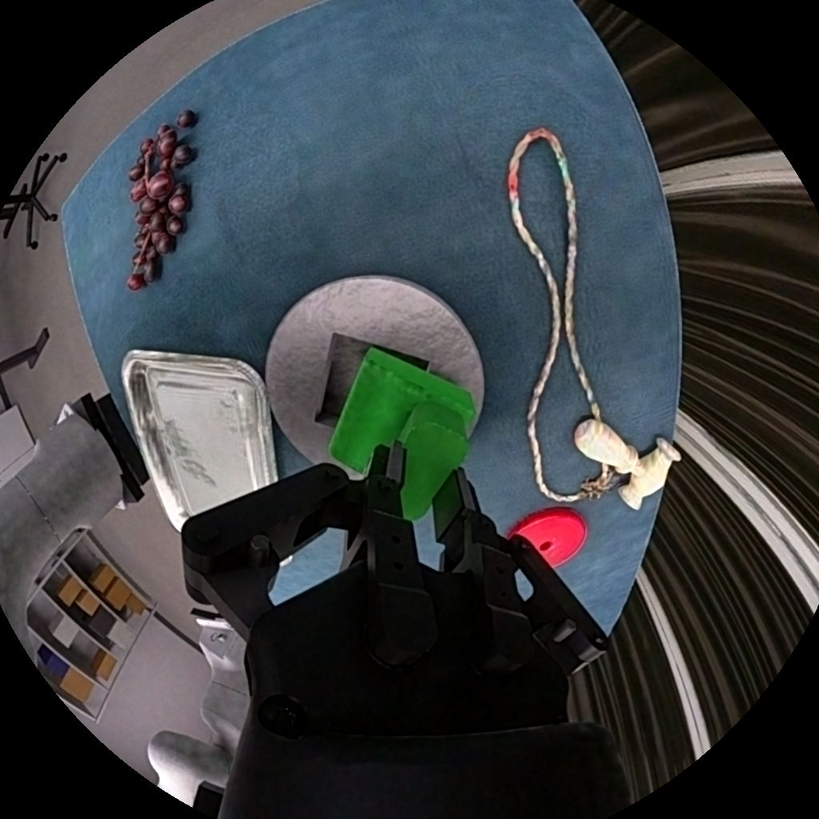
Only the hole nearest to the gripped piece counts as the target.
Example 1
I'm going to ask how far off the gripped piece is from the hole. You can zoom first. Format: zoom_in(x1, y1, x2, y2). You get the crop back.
zoom_in(250, 280, 550, 580)
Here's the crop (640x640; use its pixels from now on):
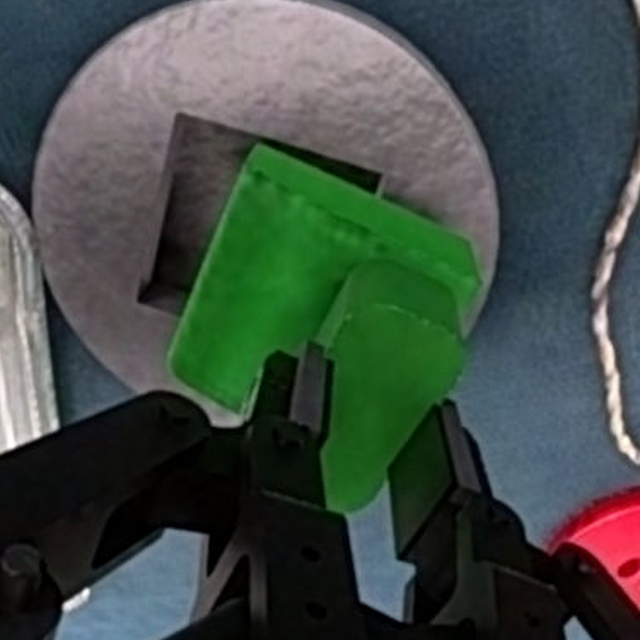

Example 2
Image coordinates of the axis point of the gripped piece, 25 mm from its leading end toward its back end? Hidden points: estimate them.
(308, 335)

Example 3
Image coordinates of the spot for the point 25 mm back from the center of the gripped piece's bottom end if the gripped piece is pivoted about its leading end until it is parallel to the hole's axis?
(309, 333)

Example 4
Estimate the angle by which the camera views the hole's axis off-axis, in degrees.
25°

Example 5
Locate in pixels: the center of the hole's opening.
(252, 242)

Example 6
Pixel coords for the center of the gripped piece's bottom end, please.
(317, 289)

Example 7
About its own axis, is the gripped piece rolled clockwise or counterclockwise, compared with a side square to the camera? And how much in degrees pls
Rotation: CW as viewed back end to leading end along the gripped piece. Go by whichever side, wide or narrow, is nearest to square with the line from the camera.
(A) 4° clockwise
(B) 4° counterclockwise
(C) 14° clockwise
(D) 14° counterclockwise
C

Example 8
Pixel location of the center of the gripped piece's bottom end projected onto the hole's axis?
(237, 275)

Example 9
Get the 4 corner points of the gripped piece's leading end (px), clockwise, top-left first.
(258, 140), (472, 240), (367, 411), (180, 332)

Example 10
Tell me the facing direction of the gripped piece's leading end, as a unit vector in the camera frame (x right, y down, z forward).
[0.07, -0.44, 0.89]

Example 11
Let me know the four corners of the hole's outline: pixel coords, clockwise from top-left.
(176, 110), (388, 175), (321, 360), (135, 302)

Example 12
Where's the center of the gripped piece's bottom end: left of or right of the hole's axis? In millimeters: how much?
right, 22.9 mm

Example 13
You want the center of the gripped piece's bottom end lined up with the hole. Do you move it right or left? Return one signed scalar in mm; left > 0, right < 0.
22.9

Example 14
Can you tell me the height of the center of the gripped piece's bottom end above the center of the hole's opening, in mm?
24.2 mm

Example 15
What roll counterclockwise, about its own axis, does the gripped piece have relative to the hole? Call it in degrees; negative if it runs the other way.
-7

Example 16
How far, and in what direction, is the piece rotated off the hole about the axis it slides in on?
7 degrees clockwise

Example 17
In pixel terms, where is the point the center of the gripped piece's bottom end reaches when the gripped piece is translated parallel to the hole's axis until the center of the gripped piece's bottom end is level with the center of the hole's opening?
(324, 254)

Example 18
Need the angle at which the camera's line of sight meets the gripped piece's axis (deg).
28°

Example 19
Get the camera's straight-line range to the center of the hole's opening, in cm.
21.2 cm
